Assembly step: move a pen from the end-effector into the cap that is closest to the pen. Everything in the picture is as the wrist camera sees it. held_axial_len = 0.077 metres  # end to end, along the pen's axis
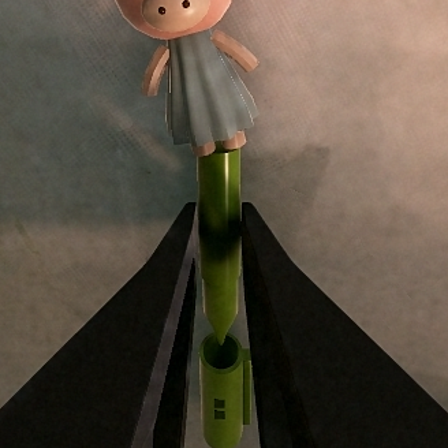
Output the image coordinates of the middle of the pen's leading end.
[221, 342]
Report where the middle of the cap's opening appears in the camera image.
[220, 350]
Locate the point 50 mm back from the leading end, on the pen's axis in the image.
[219, 219]
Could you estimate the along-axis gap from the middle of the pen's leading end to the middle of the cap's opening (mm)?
0.9 mm
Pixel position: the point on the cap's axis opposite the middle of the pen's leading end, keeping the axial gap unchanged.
[220, 348]
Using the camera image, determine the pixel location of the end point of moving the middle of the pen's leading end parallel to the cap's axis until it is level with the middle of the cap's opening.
[221, 345]
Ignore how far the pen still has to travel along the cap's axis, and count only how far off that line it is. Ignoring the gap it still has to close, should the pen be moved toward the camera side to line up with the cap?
Yes
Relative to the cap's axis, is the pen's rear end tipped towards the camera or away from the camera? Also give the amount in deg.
0°
